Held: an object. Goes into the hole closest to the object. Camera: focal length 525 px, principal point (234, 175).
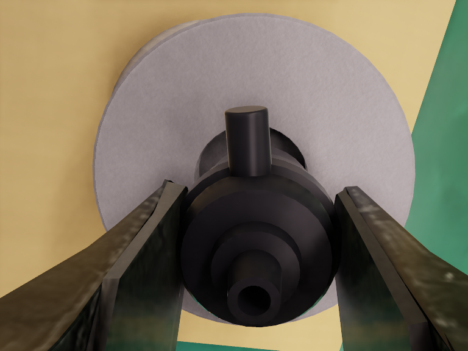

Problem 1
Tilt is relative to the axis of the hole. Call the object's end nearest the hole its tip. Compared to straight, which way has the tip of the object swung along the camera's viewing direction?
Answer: Toward the camera
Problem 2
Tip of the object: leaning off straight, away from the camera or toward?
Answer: Toward
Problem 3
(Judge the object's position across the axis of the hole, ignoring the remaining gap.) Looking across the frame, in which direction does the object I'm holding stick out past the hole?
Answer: To the right.
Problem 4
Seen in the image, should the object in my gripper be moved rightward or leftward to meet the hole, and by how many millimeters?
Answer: Leftward, 2.2 mm
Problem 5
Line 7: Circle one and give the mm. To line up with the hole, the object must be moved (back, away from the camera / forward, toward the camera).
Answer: Forward, toward the camera, 3.6 mm
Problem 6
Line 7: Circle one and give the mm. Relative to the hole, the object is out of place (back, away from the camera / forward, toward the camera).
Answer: Back, away from the camera, 3.6 mm
